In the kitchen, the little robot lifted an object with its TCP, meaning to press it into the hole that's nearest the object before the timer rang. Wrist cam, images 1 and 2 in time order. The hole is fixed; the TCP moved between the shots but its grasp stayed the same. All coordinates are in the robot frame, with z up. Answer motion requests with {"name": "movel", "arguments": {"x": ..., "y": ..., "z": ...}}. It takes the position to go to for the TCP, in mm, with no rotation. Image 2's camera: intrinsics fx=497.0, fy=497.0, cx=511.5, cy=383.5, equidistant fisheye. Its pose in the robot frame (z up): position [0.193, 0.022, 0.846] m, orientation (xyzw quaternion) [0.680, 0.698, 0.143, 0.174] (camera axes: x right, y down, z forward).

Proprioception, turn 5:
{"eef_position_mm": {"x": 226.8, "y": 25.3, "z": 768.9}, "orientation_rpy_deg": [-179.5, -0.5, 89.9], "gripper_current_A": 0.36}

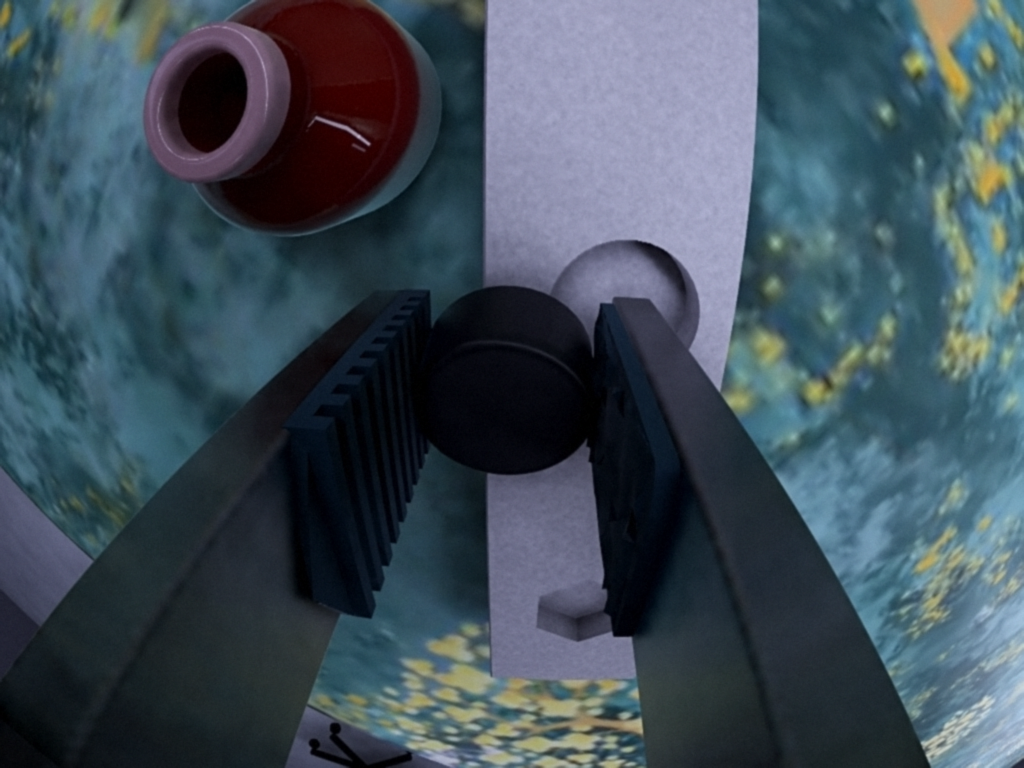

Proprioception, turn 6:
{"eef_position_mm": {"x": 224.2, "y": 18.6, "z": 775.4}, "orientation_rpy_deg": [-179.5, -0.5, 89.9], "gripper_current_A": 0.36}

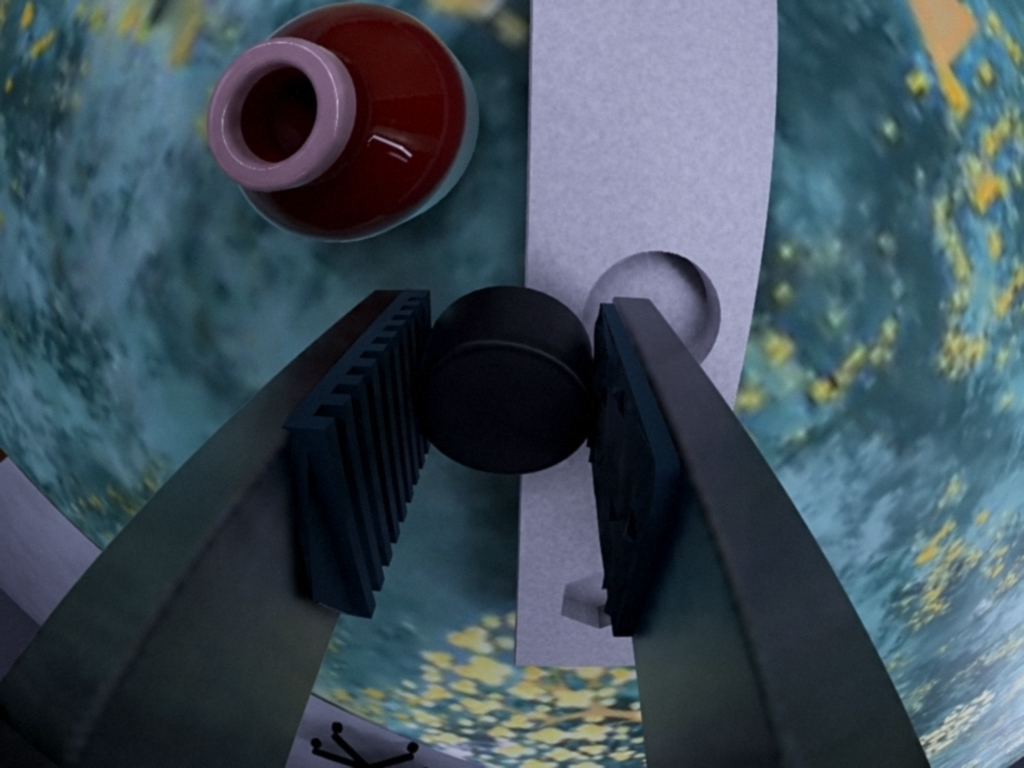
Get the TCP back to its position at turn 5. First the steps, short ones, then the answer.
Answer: Now at {"x": 224.2, "y": 18.6, "z": 775.4}
Move by {"x": 2.6, "y": 6.7, "z": -6.5}
x: 224.2 + 2.6 = 226.8
y: 18.6 + 6.7 = 25.3
z: 775.4 - 6.5 = 768.9
So: {"name": "movel", "arguments": {"x": 226.8, "y": 25.3, "z": 768.9}}
